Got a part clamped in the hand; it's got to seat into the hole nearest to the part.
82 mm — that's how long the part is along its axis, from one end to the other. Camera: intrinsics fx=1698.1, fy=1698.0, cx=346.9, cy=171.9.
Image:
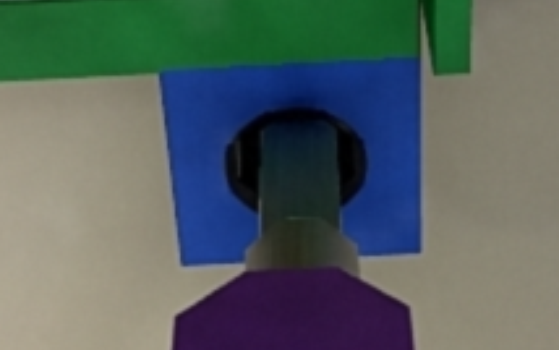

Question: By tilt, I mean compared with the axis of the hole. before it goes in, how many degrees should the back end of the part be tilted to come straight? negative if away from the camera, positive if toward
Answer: -3°
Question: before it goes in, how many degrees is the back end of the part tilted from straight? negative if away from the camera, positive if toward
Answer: +3°
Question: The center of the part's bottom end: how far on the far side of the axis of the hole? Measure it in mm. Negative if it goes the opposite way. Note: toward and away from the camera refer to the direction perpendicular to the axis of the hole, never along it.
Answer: -4.4
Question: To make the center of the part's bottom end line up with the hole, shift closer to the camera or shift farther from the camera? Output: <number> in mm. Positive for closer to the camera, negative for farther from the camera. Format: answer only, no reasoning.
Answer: -4.4
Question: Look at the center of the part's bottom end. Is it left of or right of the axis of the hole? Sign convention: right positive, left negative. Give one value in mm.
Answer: 0.5
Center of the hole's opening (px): [295, 165]
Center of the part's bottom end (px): [299, 143]
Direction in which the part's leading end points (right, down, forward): [-0.04, -0.56, 0.83]
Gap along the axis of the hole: 1.8 mm
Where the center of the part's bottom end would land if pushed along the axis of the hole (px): [298, 133]
